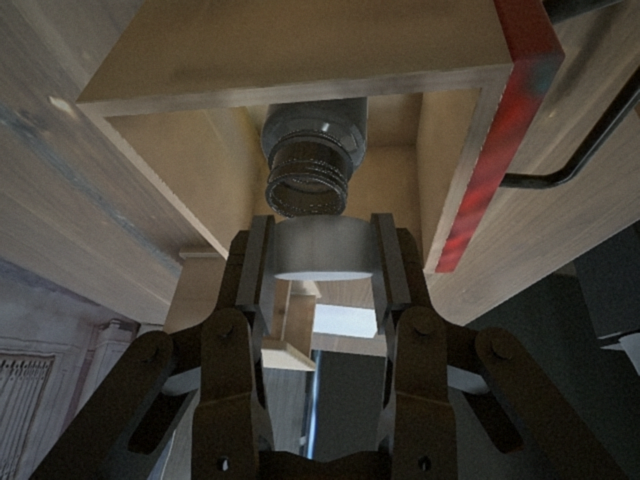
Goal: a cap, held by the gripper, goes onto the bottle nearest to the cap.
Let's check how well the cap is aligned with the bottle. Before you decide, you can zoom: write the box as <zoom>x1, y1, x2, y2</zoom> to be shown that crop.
<zoom>250, 70, 450, 270</zoom>
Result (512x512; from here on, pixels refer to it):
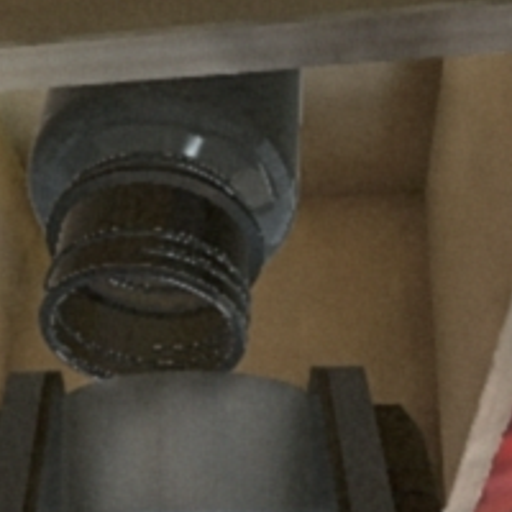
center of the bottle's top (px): (141, 340)
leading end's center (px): (185, 404)
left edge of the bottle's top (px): (36, 327)
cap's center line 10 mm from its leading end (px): (186, 471)
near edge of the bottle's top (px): (147, 272)
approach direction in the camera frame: [0.10, -0.88, 0.47]
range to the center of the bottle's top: 12.6 cm
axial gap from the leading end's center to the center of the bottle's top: 11 mm
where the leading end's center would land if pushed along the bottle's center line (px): (192, 344)

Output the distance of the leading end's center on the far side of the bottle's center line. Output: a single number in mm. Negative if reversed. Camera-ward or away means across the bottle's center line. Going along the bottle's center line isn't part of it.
-1

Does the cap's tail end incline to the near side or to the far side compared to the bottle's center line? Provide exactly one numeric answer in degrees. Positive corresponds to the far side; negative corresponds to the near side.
16

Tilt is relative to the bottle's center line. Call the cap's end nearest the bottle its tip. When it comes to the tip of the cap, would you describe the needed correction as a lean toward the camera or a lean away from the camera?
Away
